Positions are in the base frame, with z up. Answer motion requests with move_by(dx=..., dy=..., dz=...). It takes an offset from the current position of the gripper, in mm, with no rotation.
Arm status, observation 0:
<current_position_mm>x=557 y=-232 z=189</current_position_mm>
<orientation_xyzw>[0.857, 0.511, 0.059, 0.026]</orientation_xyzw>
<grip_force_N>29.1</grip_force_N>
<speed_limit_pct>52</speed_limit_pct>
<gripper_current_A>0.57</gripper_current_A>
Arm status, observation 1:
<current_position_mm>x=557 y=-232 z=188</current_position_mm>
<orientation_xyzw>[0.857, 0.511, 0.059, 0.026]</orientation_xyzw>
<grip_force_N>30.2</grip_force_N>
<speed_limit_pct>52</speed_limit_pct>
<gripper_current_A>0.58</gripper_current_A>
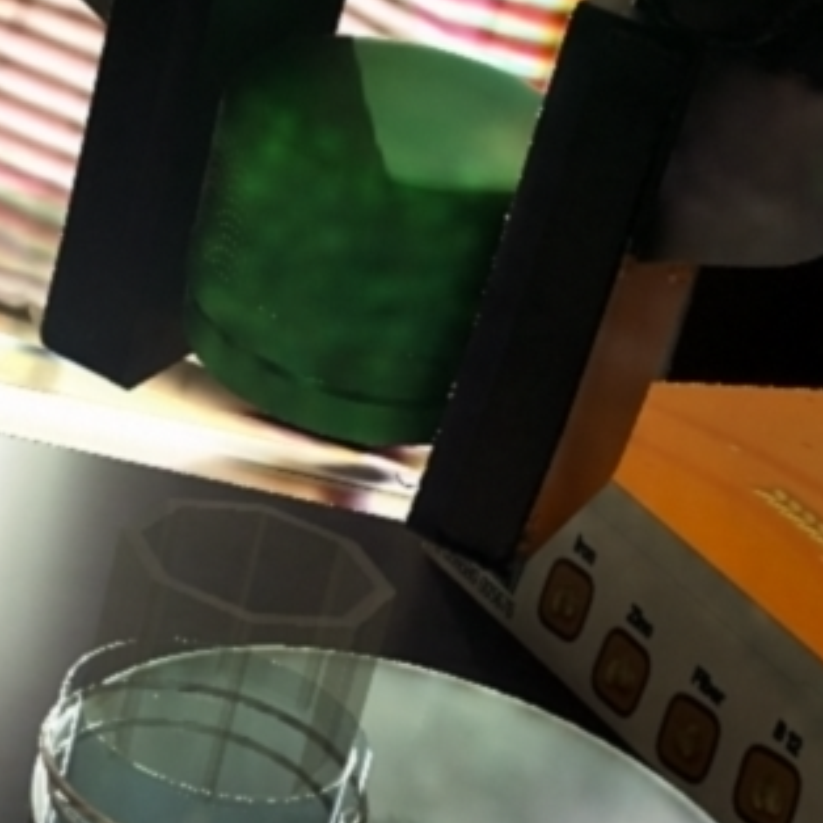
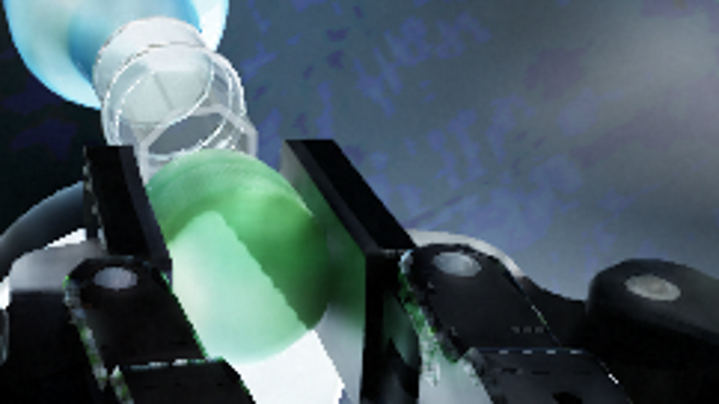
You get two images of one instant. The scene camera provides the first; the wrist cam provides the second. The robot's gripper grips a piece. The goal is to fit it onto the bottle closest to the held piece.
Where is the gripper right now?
x=557 y=-232 z=188

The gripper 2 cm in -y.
move_by(dx=0, dy=-20, dz=0)

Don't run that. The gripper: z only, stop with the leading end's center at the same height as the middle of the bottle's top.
move_by(dx=0, dy=0, dz=-18)
